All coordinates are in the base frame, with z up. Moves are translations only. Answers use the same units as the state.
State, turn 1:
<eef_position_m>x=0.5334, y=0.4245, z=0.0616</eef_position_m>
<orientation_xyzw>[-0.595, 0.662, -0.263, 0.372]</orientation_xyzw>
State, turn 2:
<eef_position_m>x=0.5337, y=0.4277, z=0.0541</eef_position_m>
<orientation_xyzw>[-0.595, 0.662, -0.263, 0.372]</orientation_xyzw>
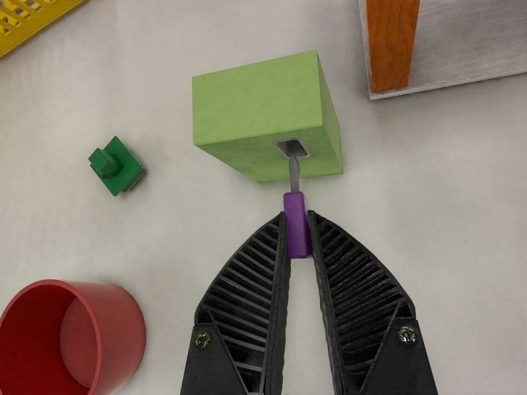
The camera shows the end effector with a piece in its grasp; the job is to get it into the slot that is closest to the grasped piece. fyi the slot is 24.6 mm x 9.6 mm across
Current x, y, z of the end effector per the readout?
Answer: x=0.5337, y=0.4277, z=0.0541
